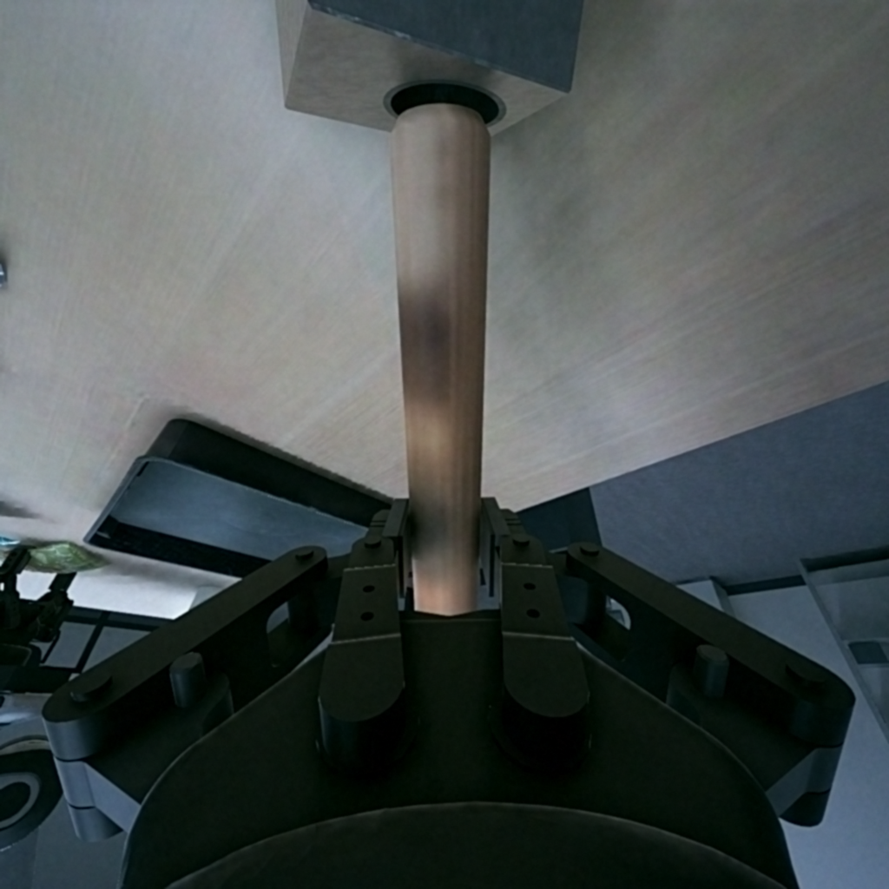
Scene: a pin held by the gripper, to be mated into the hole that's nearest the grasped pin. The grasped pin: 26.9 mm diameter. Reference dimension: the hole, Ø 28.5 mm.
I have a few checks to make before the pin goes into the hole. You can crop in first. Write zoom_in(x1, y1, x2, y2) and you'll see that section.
zoom_in(190, 0, 620, 430)
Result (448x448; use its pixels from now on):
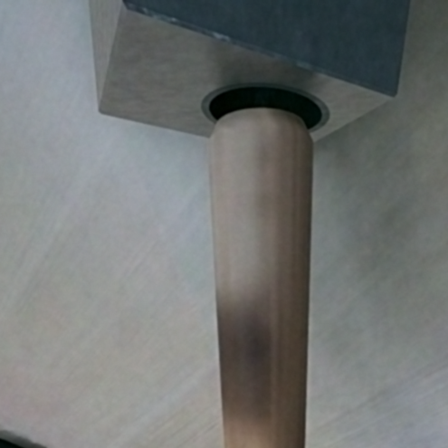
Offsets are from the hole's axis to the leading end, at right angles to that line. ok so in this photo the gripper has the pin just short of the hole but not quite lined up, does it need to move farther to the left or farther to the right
farther to the right
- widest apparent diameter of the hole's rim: 114 px
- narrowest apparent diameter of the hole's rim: 48 px
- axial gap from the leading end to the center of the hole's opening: 3.6 mm
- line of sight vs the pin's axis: 72 degrees
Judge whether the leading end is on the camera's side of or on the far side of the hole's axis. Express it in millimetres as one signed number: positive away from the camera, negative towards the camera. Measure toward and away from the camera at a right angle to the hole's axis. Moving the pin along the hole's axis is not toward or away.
-2.8
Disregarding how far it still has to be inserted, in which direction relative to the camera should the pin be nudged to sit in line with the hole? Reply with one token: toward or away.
away
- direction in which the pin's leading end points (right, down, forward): [-0.01, -0.92, -0.39]
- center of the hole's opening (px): (265, 114)
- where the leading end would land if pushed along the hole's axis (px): (260, 109)
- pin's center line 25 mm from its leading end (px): (261, 240)
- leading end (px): (260, 127)
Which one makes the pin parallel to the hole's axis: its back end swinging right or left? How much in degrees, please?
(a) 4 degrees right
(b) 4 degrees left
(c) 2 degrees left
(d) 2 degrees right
b
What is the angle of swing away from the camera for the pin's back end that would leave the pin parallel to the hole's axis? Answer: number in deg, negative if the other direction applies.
0
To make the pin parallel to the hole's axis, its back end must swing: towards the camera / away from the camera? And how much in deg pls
0 degrees
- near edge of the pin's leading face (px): (260, 106)
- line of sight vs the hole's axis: 72 degrees
